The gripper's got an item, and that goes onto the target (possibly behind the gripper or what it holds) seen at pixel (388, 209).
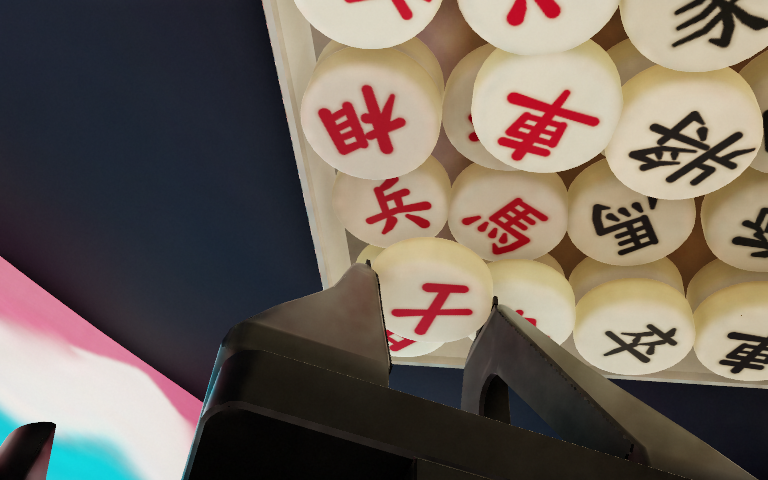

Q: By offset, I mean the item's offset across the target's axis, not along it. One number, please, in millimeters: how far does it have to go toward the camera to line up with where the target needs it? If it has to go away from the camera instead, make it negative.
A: +7 mm

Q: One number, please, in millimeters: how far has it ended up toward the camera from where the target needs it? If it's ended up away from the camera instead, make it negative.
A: -7 mm

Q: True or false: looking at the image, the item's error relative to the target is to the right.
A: True

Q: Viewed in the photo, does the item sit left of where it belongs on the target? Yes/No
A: No

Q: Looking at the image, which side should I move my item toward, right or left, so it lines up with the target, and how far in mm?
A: Left, 12 mm

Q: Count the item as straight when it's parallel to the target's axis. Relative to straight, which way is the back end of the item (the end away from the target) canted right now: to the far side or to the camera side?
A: Far side

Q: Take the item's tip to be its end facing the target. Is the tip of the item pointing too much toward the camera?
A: Yes

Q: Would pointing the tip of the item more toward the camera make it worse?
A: Yes
